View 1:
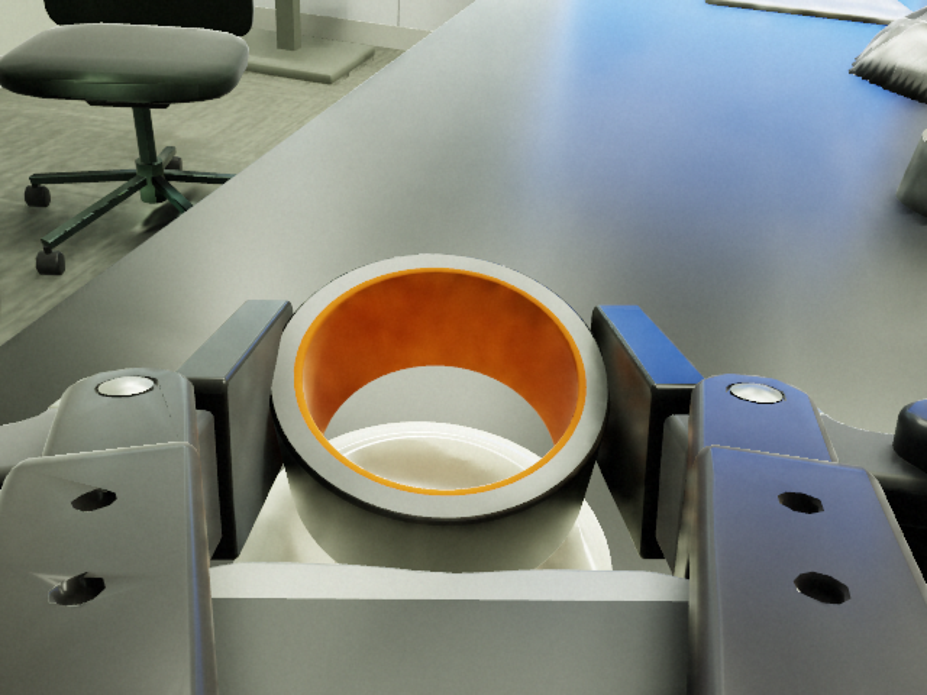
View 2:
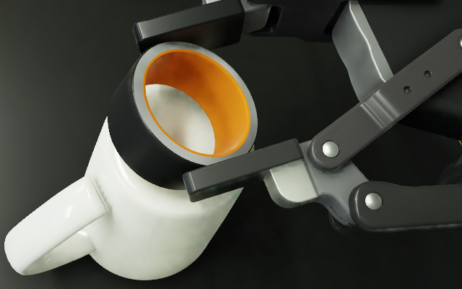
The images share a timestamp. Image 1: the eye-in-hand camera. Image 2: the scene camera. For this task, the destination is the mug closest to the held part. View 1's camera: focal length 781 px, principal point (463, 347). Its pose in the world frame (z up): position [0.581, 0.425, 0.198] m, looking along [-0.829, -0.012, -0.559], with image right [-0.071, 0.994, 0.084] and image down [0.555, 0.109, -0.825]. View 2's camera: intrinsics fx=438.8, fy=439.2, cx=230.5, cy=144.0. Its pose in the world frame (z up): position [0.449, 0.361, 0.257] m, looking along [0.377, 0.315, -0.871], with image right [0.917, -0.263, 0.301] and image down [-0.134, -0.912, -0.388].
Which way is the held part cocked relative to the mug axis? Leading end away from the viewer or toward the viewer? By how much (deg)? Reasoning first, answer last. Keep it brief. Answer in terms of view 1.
Leading end at (438, 458)
20 mm back along its center line: (446, 381)
If it were straight, that would be at (448, 355)
The difference has a component of 21.9 px toward the viewer
At about 4.11 px/mm, that's 21.9 / 4.11 = 5.3 mm
Its tail end leans asin(5.3 / 20) = 15° that way, so its leading end points away from the viewer
Final answer: 15° away
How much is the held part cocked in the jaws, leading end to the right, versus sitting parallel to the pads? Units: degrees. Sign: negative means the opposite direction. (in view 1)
-2
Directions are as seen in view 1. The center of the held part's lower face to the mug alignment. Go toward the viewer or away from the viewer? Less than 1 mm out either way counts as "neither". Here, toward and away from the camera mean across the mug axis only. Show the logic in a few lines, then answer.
View 1: leading end at (438, 458), mug at (428, 532)
View 2: leading end at (169, 129), mug at (183, 138)
Let g be the gap along the axis, d the offset away from view 1's camera, and s the offset to the right in view 1
s ≈ 0.7 mm
In view 1 it looks 11.5 mm out along the axis: 0.68 g + 0.74 d = 11.5
In view 2 it looks 0.4 mm out along the axis: 0.45 g - 0.58 d + 0.68 s = 0.4
Solving: g = 9.1 mm, d = 7.2 mm
Final answer: toward
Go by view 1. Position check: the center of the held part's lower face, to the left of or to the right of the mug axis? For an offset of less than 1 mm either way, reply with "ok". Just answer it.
ok
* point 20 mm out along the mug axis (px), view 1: (436, 435)
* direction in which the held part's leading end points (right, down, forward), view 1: [-0.08, 0.65, 0.76]
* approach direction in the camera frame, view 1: [-0.08, 0.82, 0.56]
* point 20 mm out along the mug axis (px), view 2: (195, 115)
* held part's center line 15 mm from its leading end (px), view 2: (188, 110)
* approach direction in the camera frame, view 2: [-0.30, 0.39, 0.87]
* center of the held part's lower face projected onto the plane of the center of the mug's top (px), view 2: (165, 139)
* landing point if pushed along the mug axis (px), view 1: (435, 500)
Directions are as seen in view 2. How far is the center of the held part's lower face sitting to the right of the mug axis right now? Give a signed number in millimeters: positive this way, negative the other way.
-6.0
